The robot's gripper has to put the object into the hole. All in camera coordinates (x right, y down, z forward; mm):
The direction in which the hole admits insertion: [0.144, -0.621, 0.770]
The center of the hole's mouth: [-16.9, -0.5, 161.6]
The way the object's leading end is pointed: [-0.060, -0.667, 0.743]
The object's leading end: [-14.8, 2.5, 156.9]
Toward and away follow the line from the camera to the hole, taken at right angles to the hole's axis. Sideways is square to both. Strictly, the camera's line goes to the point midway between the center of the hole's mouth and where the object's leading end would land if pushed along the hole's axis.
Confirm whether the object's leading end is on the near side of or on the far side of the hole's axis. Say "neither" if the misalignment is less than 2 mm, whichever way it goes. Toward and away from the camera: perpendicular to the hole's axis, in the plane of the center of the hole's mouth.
neither
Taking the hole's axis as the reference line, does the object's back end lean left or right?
right
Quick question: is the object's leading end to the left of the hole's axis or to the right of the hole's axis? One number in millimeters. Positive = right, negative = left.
2.5
